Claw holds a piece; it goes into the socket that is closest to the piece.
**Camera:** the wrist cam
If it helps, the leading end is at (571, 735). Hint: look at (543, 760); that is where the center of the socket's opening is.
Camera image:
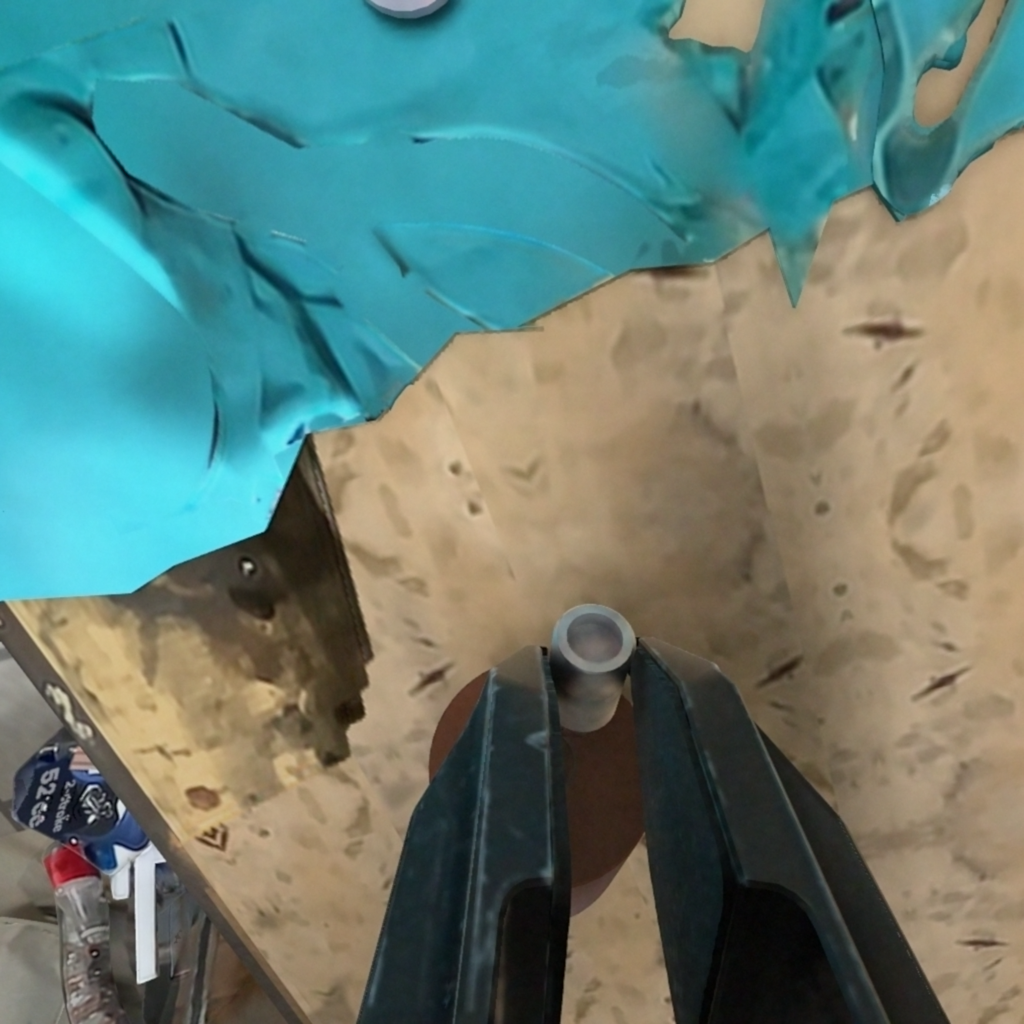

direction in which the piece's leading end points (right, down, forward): [-0.03, 0.66, 0.75]
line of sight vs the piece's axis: 23°
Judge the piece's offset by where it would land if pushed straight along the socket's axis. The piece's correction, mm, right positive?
-4.3 mm
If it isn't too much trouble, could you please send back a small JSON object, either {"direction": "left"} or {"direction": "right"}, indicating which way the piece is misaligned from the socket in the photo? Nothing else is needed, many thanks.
{"direction": "right"}
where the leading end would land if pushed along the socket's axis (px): (558, 784)
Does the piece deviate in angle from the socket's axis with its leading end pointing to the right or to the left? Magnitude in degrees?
0°
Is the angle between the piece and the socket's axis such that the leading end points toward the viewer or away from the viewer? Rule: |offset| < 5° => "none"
none
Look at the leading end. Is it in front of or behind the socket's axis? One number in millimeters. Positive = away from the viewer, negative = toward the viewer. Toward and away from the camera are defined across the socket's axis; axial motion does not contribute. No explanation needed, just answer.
-4.0
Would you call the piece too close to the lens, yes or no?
Yes
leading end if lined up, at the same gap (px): (552, 709)
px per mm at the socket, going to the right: 4.6
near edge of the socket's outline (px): (535, 791)
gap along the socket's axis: 26.8 mm
